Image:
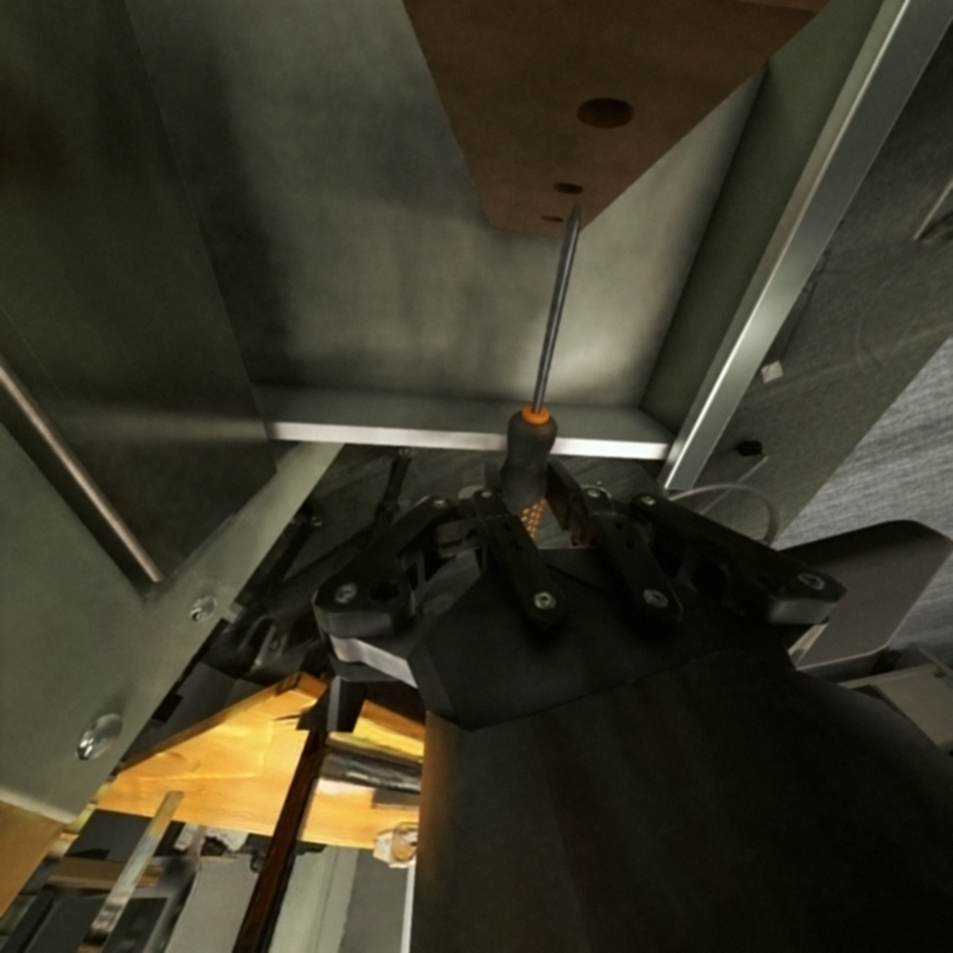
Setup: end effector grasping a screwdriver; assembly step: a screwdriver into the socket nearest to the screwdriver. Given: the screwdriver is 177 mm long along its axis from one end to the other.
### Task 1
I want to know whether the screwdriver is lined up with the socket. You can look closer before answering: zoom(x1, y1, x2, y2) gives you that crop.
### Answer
zoom(440, 140, 630, 330)
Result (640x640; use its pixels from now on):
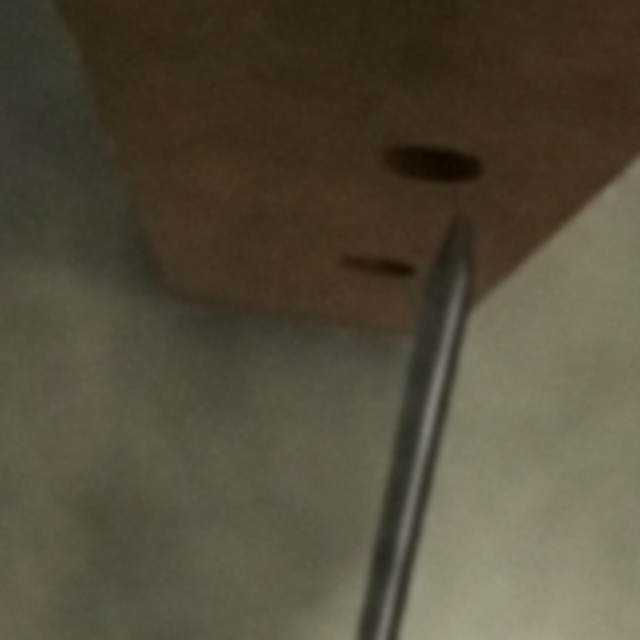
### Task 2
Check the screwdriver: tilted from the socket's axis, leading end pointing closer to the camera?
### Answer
Yes
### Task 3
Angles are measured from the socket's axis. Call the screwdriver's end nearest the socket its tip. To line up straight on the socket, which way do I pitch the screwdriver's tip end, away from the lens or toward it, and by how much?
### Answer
Away from the lens, 11.3°
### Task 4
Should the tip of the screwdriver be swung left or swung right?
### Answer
It should be swung right.
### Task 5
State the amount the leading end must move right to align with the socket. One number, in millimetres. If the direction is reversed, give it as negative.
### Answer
-4
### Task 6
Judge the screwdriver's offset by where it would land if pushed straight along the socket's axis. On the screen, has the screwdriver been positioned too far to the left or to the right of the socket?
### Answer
It has been positioned too far to the right.
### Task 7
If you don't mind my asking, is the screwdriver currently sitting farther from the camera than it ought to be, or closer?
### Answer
farther
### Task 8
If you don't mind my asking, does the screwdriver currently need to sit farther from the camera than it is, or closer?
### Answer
closer
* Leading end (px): (463, 214)
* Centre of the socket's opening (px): (428, 164)
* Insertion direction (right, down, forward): [0.14, -0.84, -0.53]
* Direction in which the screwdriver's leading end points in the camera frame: [0.05, -0.73, -0.68]
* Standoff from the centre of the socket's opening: 2 mm
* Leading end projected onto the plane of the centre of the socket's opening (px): (472, 179)
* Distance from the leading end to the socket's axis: 5 mm
